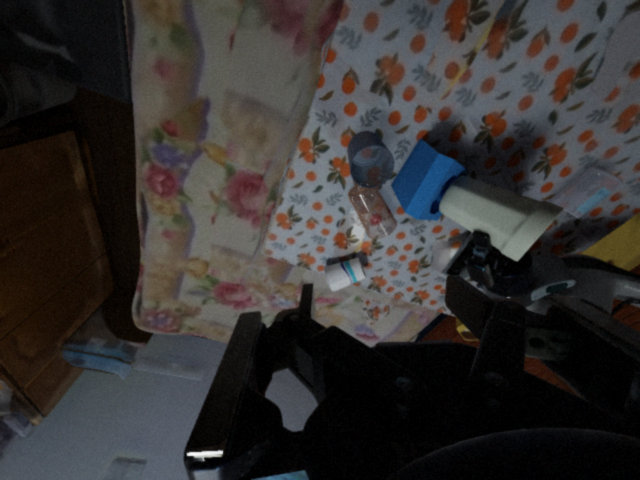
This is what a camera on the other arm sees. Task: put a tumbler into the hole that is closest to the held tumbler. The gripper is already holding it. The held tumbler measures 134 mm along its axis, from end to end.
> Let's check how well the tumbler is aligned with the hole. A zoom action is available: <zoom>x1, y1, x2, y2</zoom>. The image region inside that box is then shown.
<zoom>410, 100, 580, 270</zoom>
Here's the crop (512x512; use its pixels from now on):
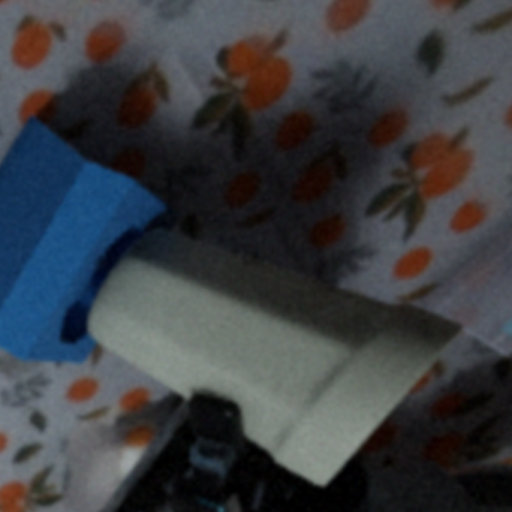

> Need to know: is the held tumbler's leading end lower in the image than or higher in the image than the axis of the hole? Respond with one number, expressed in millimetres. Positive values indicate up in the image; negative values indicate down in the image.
7

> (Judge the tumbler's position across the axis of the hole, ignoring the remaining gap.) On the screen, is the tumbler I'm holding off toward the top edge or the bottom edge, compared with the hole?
top

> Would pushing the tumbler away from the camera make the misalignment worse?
Yes

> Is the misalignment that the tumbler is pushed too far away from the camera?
Yes

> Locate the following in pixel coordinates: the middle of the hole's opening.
(102, 288)

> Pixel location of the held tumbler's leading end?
(122, 282)

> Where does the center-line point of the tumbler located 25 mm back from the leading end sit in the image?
(164, 303)

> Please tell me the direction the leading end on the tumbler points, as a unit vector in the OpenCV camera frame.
[-0.62, -0.55, 0.56]

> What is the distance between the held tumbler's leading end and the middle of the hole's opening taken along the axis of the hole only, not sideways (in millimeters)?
3

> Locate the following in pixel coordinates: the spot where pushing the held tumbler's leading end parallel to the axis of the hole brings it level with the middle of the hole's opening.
(118, 280)
